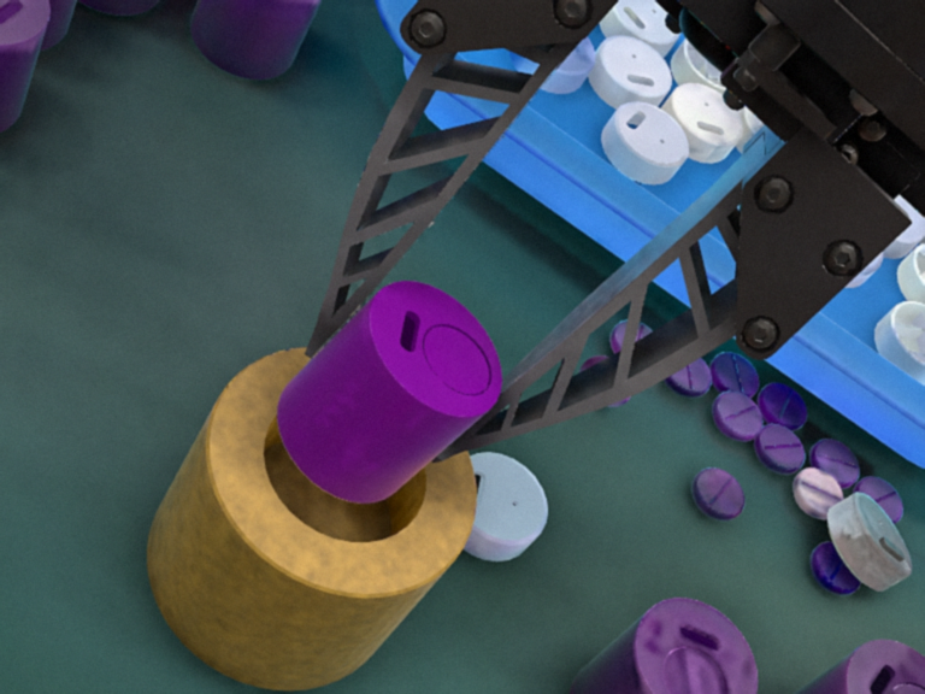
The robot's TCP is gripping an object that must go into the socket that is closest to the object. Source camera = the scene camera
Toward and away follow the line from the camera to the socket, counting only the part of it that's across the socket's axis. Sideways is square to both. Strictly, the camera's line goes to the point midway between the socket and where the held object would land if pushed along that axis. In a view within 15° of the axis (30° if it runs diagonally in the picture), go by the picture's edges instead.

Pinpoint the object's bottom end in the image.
(342, 437)

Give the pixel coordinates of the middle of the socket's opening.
(346, 465)

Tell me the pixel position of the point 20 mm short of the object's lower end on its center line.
(404, 378)

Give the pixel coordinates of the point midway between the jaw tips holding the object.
(358, 424)

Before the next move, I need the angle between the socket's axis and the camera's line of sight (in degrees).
37

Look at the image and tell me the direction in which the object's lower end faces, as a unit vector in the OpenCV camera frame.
[-0.58, 0.54, 0.61]

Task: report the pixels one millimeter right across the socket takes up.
5.5

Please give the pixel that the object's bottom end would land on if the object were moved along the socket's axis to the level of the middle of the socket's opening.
(331, 452)

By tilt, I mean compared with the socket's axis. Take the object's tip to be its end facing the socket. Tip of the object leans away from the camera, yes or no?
No

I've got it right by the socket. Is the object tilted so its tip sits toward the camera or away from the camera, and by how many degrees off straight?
Tip toward the camera, 9°
